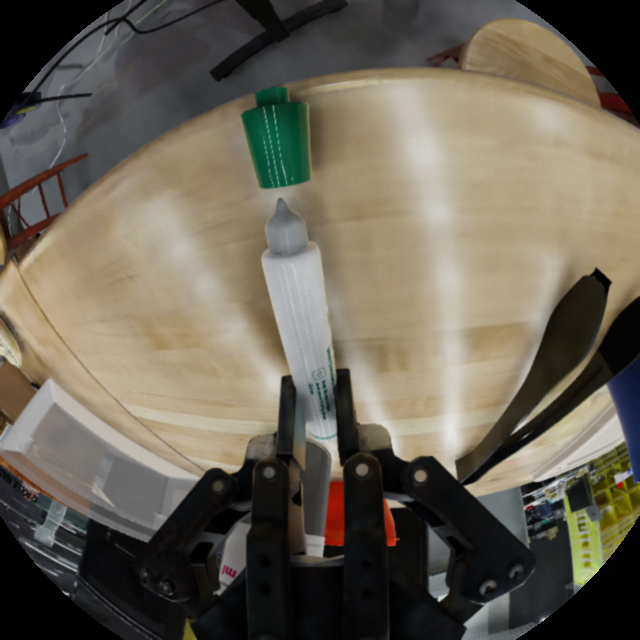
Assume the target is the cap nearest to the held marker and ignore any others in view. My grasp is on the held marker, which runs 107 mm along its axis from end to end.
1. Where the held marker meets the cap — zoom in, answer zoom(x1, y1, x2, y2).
zoom(160, 140, 380, 360)
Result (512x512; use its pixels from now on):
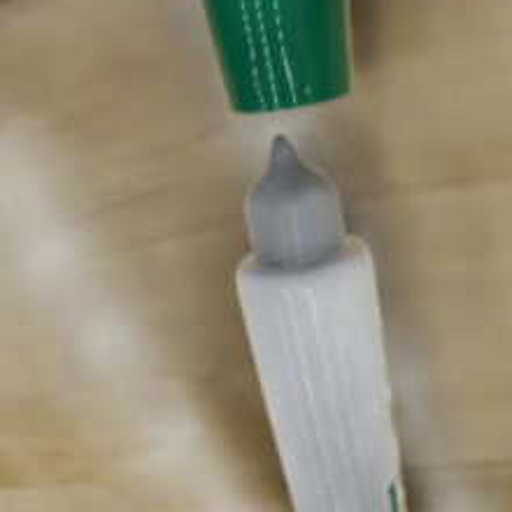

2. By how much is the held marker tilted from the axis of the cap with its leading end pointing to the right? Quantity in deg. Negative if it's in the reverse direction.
0

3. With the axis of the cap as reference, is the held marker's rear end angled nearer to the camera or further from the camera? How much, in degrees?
7° nearer

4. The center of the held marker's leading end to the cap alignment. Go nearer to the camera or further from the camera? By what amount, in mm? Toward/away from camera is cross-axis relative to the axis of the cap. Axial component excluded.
2.0 mm further
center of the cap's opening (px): (291, 99)
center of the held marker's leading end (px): (279, 135)
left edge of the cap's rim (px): (234, 109)
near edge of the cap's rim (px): (293, 107)
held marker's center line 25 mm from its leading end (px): (313, 321)
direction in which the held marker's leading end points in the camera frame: [-0.13, -0.83, -0.54]
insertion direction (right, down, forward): [-0.11, -0.76, -0.64]
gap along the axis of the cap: 3.9 mm
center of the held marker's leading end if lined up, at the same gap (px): (295, 129)
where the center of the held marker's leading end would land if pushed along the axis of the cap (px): (273, 104)
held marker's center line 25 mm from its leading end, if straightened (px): (311, 312)
